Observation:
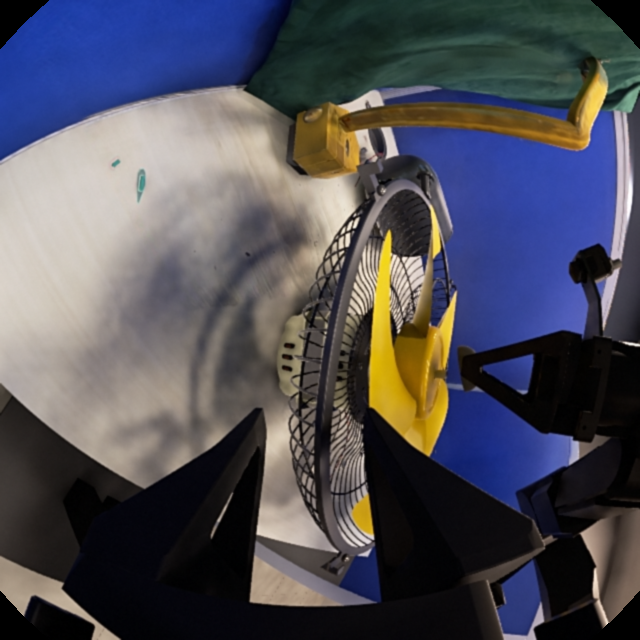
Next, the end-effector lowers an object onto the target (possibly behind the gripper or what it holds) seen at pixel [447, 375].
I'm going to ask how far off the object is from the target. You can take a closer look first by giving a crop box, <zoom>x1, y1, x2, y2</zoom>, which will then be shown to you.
<zoom>410, 310, 510, 410</zoom>
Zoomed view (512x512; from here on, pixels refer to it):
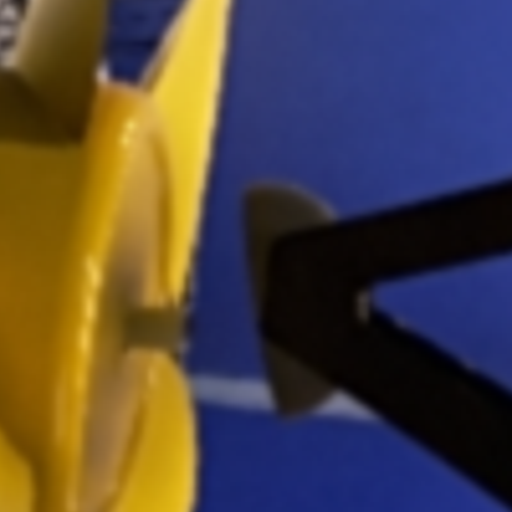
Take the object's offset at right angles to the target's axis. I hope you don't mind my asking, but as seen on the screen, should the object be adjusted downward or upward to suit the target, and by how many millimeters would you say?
Downward, 6 mm
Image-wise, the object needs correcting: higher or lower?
Lower
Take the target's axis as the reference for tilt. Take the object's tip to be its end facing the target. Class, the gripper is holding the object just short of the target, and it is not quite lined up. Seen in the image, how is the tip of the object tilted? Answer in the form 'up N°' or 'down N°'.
down 16°
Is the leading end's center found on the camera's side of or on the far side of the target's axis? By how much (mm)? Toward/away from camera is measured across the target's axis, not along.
Hard to tell from this view: somewhere between 13 mm to the camera's side and 11 mm to the far side. A closer look or another angle would help.
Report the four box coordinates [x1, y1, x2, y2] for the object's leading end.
[242, 185, 289, 420]
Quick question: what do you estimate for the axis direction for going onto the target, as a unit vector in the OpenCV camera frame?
[-0.82, -0.06, 0.56]
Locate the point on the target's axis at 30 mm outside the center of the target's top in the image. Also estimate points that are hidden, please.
(376,353)
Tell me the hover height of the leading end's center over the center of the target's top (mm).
12
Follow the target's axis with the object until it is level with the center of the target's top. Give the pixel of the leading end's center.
(195,294)
